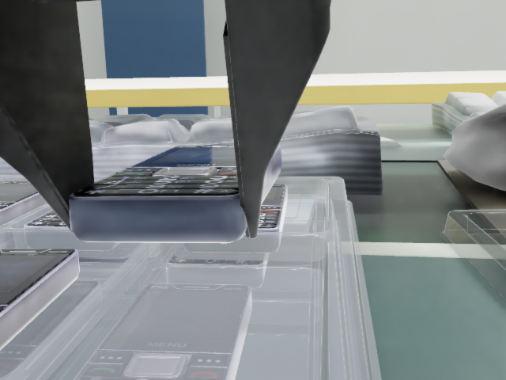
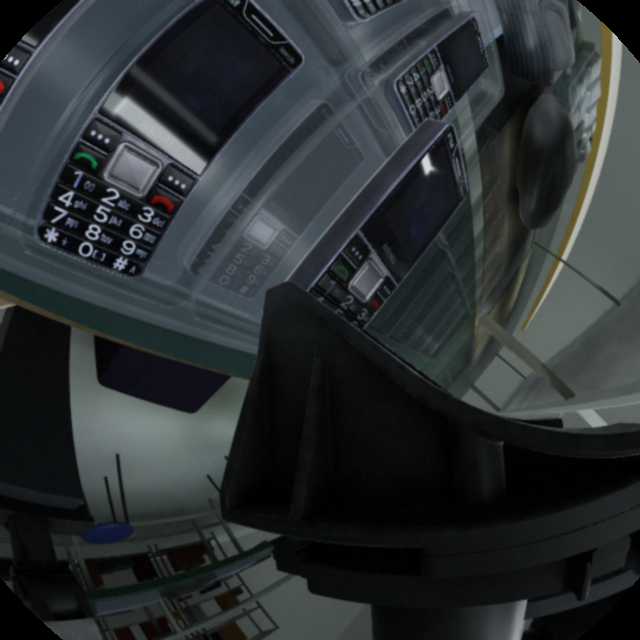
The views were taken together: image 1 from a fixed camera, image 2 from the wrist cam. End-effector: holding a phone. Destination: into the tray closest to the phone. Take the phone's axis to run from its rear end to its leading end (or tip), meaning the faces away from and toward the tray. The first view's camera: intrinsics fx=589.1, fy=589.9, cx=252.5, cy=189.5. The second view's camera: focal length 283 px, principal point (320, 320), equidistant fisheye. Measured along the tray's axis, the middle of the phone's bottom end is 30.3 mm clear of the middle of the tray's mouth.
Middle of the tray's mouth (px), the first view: (217, 289)
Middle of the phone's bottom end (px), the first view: (200, 201)
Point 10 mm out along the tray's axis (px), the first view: (216, 263)
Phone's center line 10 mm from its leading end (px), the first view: (199, 175)
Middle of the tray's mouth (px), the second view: (324, 233)
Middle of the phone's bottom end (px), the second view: (371, 233)
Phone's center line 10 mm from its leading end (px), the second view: (387, 242)
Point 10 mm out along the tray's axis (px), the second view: (336, 240)
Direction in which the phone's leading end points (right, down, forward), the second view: [-0.59, -0.56, 0.58]
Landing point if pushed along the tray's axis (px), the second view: (330, 211)
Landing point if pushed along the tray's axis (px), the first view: (203, 278)
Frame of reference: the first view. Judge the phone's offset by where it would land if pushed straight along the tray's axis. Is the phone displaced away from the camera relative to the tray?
Yes
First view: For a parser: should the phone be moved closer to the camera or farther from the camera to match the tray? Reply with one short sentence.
It should be moved closer to the camera.
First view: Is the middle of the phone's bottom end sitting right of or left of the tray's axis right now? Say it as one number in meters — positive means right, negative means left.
-0.0048
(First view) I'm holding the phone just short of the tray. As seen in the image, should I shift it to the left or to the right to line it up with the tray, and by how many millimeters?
To the right, 4.8 mm
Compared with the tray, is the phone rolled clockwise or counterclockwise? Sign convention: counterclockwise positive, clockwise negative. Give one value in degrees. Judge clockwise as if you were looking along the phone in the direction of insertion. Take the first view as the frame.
-1
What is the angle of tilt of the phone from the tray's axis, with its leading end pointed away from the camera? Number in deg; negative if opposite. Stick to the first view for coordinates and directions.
-1
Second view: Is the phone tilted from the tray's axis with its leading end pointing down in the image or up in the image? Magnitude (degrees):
Down, 1 degree
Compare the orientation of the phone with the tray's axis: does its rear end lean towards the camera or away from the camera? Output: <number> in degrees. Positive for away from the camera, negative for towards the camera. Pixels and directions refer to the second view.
0
